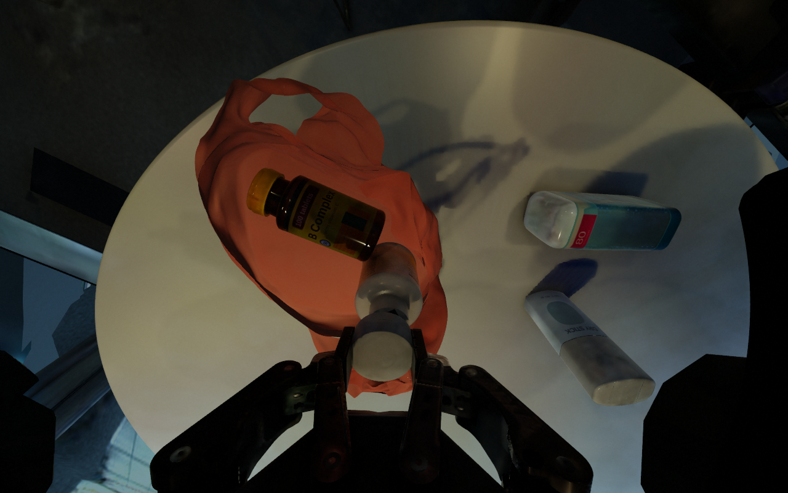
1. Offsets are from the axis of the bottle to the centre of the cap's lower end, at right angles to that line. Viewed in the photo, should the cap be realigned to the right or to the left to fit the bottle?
Right
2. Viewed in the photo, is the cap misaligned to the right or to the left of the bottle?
Left
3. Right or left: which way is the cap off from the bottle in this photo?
It's off to the left.
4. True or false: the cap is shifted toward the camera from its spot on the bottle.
True
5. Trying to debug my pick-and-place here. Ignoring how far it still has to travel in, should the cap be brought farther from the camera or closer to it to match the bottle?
Farther
